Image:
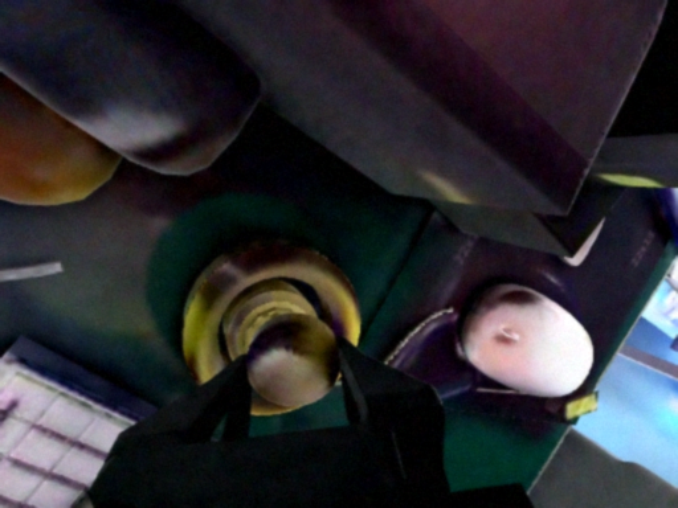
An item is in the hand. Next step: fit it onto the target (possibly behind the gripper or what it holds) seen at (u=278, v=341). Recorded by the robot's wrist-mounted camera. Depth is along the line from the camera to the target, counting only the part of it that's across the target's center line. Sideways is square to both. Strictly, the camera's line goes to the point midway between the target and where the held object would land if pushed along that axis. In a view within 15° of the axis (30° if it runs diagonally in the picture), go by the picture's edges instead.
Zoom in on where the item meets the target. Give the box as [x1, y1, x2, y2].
[170, 230, 380, 440]
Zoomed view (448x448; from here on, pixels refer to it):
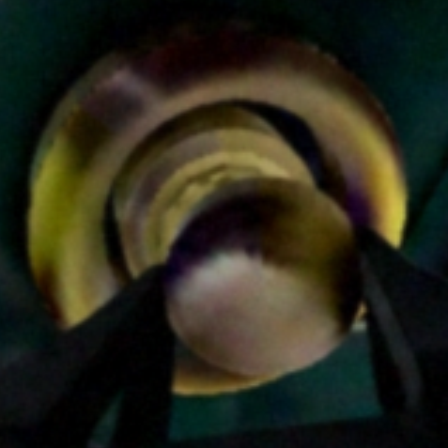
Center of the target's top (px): [230, 237]
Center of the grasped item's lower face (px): [265, 266]
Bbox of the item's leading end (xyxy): [167, 175, 361, 352]
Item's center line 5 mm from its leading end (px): [264, 278]
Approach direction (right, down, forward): [-0.34, -0.19, 0.92]
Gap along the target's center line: 32.9 mm
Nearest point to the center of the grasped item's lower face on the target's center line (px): [262, 298]
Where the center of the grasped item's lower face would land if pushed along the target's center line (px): [233, 209]
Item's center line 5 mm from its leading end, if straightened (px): [271, 276]

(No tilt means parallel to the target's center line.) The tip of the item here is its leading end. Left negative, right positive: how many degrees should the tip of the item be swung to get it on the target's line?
-15°

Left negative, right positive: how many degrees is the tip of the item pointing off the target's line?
15°

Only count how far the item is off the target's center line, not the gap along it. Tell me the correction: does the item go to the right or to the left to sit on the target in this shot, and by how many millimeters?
To the left, 3.6 millimeters

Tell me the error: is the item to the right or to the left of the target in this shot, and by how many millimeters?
To the right, 3.6 millimeters

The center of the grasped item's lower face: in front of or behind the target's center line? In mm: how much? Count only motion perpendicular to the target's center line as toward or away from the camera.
6.1 mm in front

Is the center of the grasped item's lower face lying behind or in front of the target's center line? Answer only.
In front
